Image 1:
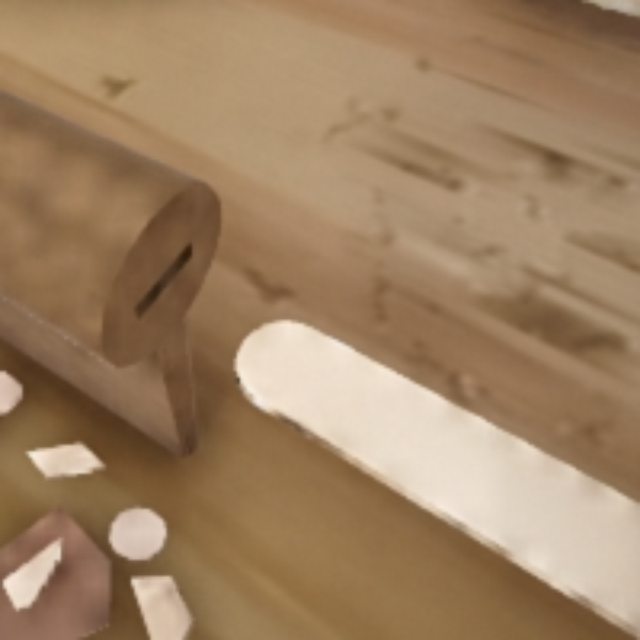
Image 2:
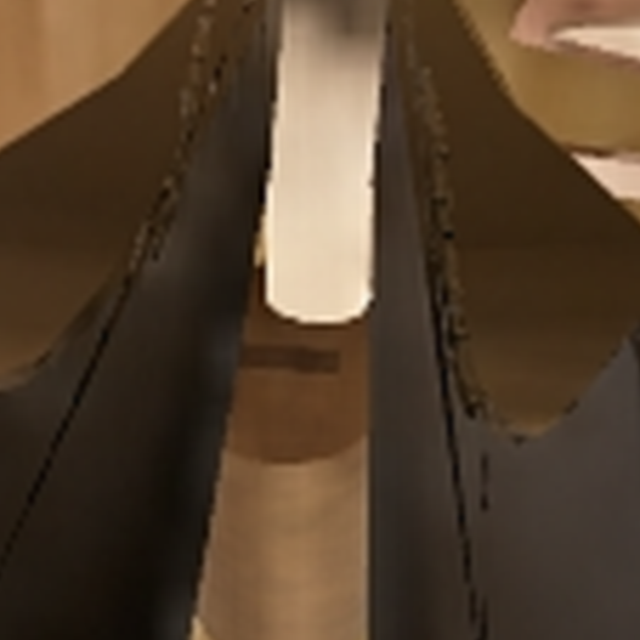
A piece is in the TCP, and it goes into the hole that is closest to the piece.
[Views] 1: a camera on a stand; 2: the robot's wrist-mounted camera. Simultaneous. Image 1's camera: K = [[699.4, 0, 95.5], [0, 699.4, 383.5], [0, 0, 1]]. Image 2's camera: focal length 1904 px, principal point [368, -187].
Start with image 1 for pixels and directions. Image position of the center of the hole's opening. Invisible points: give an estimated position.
[164, 280]
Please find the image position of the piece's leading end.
[244, 343]
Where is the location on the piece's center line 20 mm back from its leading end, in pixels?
[426, 448]
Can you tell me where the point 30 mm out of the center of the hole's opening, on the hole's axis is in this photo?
[411, 415]
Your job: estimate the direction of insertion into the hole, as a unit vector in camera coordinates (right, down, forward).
[-0.76, -0.50, 0.41]
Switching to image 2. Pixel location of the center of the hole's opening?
[287, 358]
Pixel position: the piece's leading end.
[316, 314]
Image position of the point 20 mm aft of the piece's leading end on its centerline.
[322, 198]
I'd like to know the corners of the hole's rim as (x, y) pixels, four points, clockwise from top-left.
[237, 342], [340, 350], [338, 374], [234, 366]
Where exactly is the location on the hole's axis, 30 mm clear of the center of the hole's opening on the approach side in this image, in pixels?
[289, 195]
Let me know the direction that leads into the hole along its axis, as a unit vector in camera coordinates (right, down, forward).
[-0.04, 0.70, 0.71]
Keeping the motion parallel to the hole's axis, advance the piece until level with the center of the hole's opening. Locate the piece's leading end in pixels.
[314, 379]
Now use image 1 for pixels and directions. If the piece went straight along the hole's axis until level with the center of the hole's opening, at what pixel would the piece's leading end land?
[147, 288]
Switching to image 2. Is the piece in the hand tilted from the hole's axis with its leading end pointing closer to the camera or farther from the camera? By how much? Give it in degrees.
0°
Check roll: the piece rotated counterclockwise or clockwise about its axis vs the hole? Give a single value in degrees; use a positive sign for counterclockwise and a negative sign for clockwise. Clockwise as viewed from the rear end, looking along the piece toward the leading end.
0
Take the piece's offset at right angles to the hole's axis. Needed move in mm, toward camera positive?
-2.3 mm
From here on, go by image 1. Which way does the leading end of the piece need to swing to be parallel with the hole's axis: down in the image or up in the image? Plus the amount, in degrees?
1° down
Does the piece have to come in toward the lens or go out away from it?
out
